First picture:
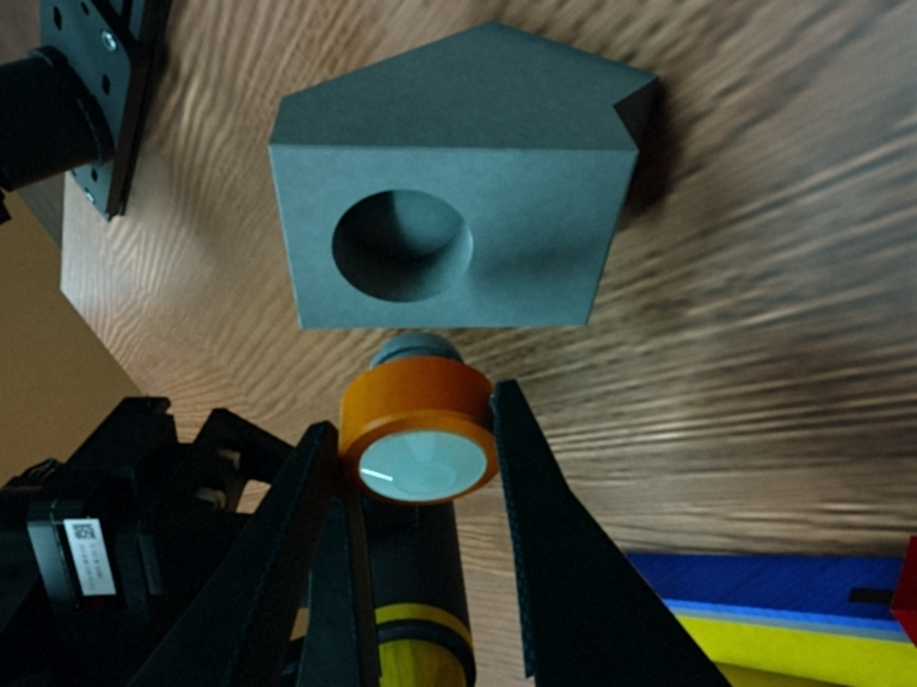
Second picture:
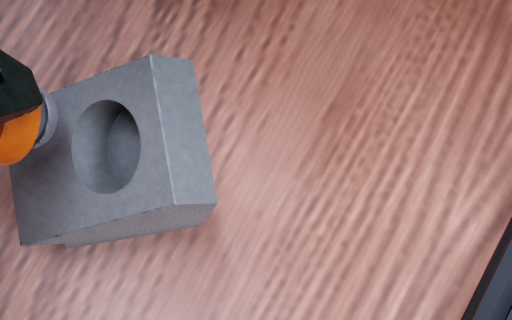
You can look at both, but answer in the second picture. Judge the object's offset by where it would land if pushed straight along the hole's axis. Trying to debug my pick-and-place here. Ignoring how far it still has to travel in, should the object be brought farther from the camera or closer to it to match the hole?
Closer
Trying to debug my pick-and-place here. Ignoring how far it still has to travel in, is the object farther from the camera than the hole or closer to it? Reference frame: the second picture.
Farther
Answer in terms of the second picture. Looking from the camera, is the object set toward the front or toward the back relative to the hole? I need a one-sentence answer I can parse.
It is set toward the back.
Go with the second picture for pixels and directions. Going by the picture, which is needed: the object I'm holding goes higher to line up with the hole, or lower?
lower
